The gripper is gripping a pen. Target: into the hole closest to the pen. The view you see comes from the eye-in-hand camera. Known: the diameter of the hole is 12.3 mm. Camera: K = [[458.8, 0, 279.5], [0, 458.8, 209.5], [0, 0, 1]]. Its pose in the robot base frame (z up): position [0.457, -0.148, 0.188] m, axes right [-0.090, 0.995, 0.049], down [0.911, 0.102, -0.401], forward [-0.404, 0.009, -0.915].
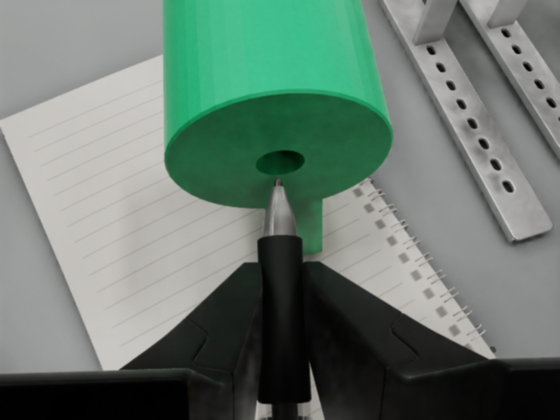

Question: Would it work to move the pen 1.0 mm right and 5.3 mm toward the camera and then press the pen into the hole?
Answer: Not yet. Tilt the pen's rear end 5° right and 5° toward the camera, pivoting on its leading end. Then make that move, and guide it straight in.
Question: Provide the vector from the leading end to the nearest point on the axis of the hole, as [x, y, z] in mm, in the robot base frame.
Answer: [-0.1, 0.4, 5.4]
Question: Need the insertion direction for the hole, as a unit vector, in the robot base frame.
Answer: [-0.98, -0.20, 0.00]
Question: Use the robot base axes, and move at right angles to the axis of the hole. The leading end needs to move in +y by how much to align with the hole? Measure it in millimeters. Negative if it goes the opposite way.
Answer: +0.4
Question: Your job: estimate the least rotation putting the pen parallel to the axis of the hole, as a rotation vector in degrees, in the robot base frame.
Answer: [1, -5, 4]
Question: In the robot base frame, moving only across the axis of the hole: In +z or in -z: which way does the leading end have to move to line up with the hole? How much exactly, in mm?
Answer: +z, 5.4 mm
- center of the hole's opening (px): [280, 163]
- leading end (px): [278, 177]
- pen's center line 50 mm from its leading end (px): [284, 385]
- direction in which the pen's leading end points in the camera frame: [-0.03, -0.95, 0.31]
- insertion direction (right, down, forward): [-0.11, -0.91, 0.39]
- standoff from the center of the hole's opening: 1.1 mm
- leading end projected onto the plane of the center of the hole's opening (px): [277, 173]
